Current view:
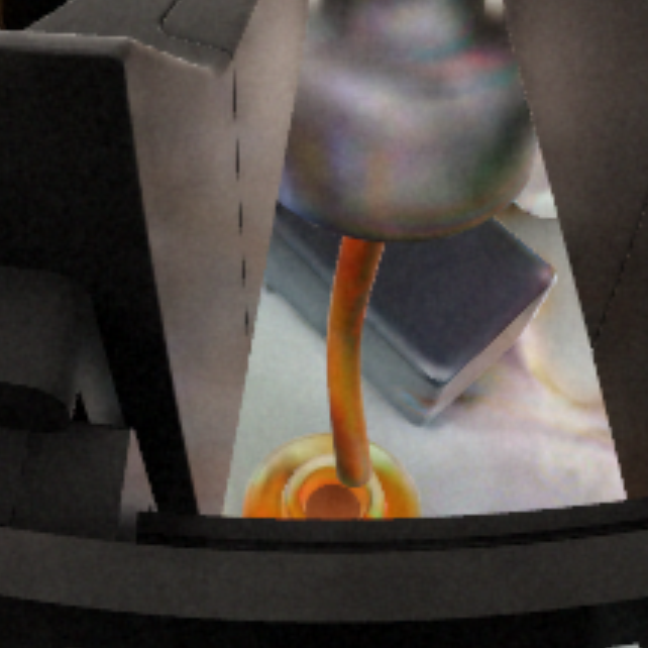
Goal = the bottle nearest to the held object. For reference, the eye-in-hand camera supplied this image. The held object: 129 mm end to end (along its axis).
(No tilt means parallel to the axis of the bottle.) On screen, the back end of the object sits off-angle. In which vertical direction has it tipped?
Up
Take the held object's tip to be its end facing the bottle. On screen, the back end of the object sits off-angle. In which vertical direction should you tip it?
Down
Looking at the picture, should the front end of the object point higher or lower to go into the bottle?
higher
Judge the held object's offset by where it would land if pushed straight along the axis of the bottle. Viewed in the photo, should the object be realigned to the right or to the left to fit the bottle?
Left
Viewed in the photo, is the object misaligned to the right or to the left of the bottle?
Right
